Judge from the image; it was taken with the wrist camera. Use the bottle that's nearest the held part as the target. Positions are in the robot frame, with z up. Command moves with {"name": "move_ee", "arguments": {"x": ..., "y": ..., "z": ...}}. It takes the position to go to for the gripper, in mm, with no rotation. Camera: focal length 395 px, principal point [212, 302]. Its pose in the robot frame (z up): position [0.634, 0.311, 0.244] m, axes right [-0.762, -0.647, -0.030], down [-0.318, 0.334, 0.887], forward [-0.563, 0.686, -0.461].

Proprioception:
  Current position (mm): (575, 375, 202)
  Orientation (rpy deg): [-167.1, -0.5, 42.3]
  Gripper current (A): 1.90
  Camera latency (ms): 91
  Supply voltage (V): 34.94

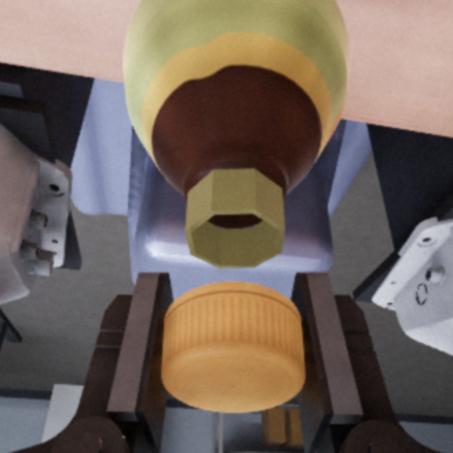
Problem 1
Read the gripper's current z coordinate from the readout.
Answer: 202
